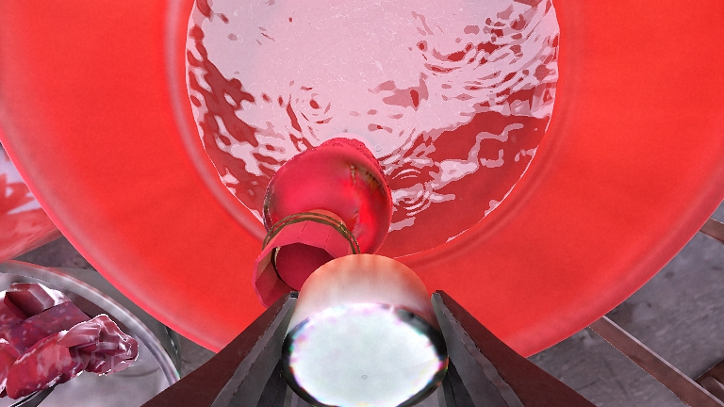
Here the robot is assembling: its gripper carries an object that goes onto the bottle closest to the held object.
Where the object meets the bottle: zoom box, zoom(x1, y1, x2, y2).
zoom(110, 27, 490, 407)
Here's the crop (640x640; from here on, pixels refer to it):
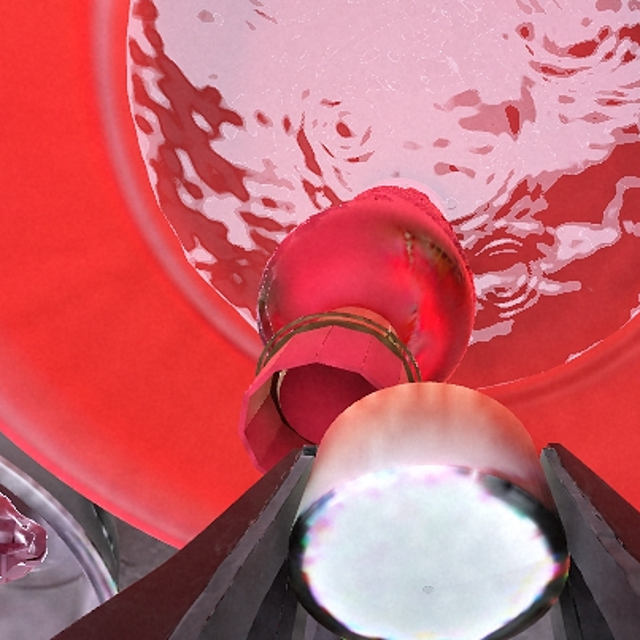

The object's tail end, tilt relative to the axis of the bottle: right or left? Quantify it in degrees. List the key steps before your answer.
Leading end at (426, 472)
20 mm back along its center line: (427, 561)
If it were straight, that would be at (423, 555)
The difference has a component of 5.2 px right
At about 5.95 px/mm, that's 5.2 / 5.95 = 0.9 mm
Its tail end leans asin(0.9 / 20) = 3° that way, so its leading end points left
=> 3 degrees right

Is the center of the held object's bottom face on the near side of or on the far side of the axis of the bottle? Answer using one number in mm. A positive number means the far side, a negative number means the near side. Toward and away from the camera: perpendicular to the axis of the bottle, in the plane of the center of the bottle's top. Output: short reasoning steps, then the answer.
Leading end at (426, 472), bottle at (322, 434)
Gap along the axis ≈ 12.5 mm
Pushed straight on, it lands at (428, 435)
Its miss has a component of 20.1 px to the near side
Scale that way ≈ 3.59 px/mm
Offset = 20.1 / 3.59 = 5.6 mm
=> -5.6

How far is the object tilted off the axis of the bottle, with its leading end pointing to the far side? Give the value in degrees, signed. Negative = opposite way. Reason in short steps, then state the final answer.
If it were straight, the object would be seen about 40° from end-on
It's seen about 44° from end-on
Its tail end leans 44 - 40 = 4° to the far side, so its leading end points to the near side
=> -4

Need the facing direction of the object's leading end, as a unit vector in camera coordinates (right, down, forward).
[0.00, -0.40, 0.92]

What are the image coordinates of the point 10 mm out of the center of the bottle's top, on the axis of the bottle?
(311, 463)

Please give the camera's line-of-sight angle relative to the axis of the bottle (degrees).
38
